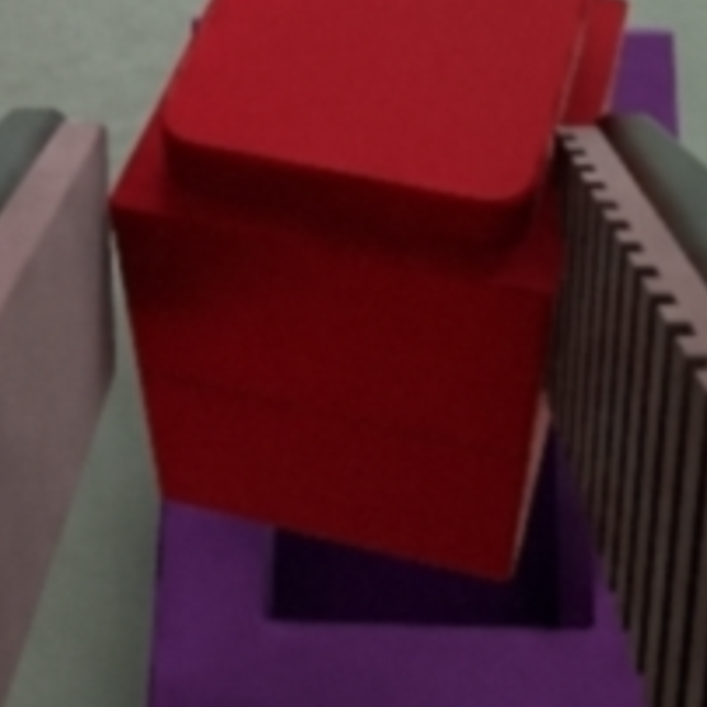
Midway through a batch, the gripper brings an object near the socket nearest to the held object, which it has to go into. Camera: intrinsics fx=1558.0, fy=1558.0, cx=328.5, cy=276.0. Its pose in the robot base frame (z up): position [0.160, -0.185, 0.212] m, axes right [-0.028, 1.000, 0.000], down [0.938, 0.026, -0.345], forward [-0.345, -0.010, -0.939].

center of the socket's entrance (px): x=428, y=461
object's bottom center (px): x=377, y=396
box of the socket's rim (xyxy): [260, 305, 595, 630]
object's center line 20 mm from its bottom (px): x=379, y=256
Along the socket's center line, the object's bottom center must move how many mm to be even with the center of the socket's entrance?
Can't tell exactly when looking along the axis: roughly 23 to 41 mm. A side view would help.
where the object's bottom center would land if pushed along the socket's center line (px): x=370, y=463
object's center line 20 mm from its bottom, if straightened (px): x=384, y=329
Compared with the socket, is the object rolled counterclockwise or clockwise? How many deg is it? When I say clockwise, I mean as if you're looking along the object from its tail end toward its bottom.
14° clockwise
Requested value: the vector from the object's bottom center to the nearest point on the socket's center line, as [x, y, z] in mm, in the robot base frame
[-0.3, 6.4, 0.0]
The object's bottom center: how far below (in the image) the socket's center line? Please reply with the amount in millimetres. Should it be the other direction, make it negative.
0.1
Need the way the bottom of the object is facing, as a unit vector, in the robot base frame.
[0.34, 0.02, -0.94]
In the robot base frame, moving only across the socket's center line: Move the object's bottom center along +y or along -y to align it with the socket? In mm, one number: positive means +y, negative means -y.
6.4
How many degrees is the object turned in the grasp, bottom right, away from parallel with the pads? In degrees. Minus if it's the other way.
1
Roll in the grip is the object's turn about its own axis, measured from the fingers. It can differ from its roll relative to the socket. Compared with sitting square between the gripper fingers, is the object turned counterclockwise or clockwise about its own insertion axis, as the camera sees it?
Clockwise
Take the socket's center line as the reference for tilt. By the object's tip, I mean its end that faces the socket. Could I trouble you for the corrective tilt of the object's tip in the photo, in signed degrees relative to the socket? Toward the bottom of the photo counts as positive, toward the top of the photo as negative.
-20°
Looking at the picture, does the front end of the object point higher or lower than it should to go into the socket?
lower
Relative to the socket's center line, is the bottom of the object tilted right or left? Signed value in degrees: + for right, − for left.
1
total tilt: 20°
